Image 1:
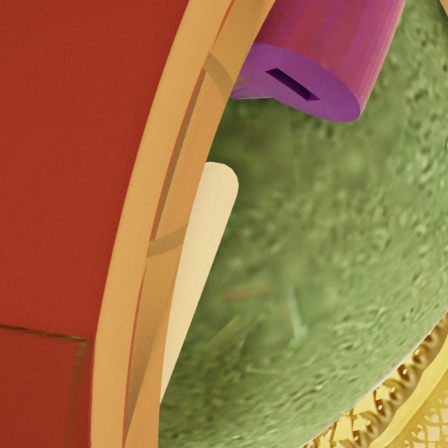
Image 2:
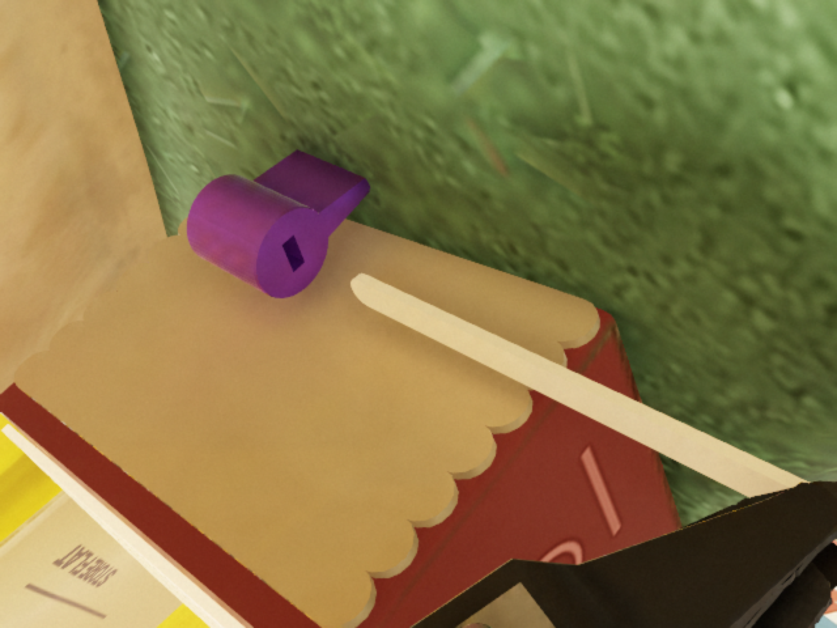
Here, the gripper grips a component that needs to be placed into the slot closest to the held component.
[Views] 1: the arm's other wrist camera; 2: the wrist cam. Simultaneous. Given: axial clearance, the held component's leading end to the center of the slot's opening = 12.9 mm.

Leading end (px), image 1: (221, 163)
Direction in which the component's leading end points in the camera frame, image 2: [-0.69, -0.33, 0.64]

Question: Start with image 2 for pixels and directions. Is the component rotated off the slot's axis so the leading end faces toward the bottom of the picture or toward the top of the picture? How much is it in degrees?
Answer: Down, 1°
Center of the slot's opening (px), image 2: (293, 253)
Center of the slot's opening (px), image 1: (293, 85)
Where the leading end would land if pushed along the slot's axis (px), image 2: (305, 259)

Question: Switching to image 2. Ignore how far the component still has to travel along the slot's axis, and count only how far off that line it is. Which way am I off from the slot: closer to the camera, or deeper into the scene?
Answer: Deeper into the scene.

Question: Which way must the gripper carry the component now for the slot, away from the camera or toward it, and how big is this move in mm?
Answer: Toward the camera, 3.6 mm.
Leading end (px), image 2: (355, 284)
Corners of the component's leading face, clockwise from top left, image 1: (199, 156), (205, 157), (242, 171), (235, 169)
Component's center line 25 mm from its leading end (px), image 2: (457, 334)
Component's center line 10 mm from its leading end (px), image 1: (194, 240)

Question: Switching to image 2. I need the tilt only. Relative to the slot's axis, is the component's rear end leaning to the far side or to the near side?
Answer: Near side

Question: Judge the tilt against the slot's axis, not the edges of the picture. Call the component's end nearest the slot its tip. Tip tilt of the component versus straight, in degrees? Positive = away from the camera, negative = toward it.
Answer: +7°

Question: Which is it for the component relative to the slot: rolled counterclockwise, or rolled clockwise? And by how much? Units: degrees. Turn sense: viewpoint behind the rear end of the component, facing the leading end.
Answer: Clockwise, 3°
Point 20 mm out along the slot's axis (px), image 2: (373, 294)
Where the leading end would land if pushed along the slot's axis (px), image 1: (265, 73)

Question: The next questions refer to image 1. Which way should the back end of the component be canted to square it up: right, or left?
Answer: It should be canted left.

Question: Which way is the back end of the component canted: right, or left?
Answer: It's canted right.
